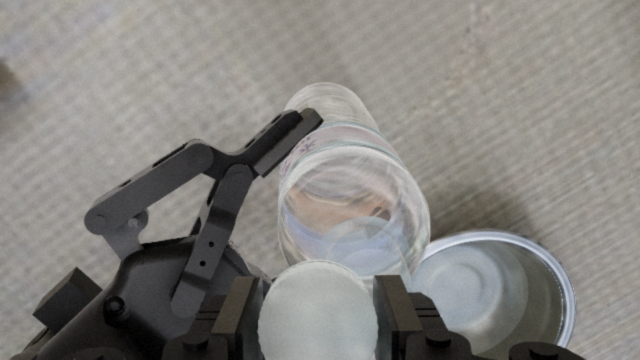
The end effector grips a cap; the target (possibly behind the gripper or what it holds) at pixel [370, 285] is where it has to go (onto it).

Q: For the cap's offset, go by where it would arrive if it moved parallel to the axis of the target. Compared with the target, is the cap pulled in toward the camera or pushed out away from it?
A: Pulled in
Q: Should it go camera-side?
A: No.
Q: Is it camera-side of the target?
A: Yes.
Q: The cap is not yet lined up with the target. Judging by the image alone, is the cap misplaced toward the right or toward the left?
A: Toward the left
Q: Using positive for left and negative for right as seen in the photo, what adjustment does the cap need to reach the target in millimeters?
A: -16 mm
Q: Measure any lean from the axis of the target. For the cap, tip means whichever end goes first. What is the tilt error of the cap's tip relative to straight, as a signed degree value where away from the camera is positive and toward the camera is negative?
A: +20.5°
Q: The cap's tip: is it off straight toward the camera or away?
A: Away, by 20.5°.
